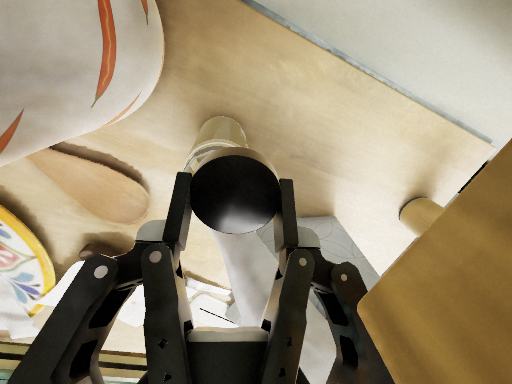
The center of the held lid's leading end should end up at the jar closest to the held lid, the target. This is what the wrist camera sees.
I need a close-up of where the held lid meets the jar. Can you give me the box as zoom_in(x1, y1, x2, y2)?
zoom_in(120, 80, 310, 270)
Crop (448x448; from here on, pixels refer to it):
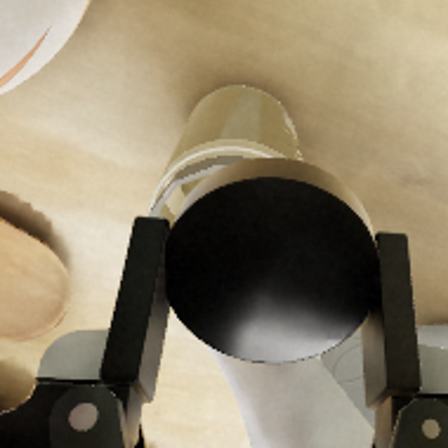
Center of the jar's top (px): [232, 247]
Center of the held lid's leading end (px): [274, 254]

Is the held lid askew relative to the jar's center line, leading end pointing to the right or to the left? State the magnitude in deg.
4 deg right

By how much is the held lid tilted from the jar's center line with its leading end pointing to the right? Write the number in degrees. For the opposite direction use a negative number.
4
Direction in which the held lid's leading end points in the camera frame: [-0.04, -0.49, 0.87]

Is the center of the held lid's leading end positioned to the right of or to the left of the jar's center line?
Right

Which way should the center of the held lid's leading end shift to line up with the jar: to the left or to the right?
Left
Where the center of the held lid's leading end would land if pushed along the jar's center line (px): [273, 243]
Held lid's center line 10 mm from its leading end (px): [272, 274]
